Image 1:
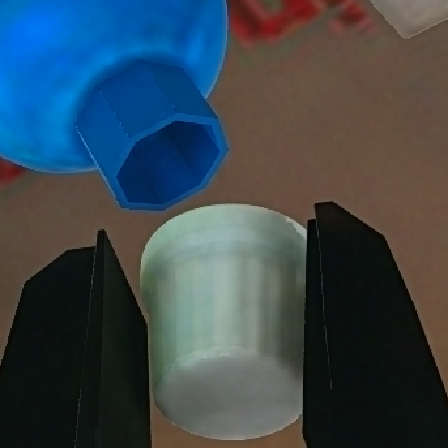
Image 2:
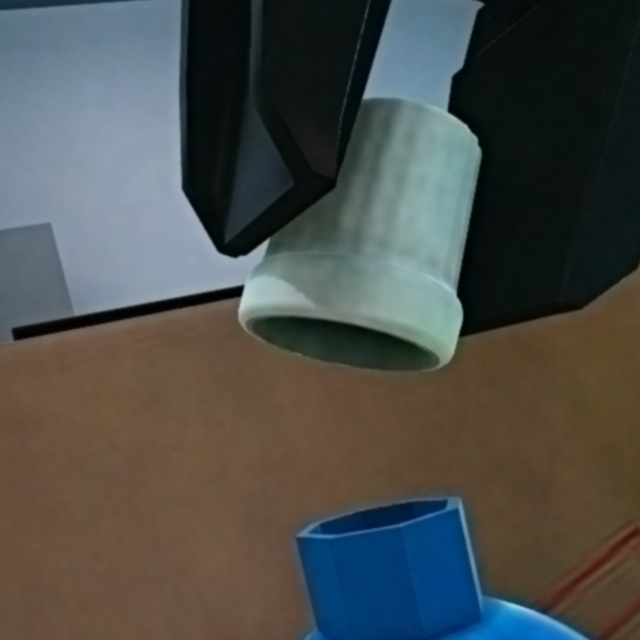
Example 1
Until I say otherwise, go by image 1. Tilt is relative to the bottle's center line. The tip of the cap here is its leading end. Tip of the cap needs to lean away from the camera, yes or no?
No
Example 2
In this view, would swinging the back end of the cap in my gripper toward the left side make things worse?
Yes
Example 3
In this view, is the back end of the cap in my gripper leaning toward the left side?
Yes
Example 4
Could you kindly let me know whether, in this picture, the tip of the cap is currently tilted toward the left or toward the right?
The tip is tilted toward the right.
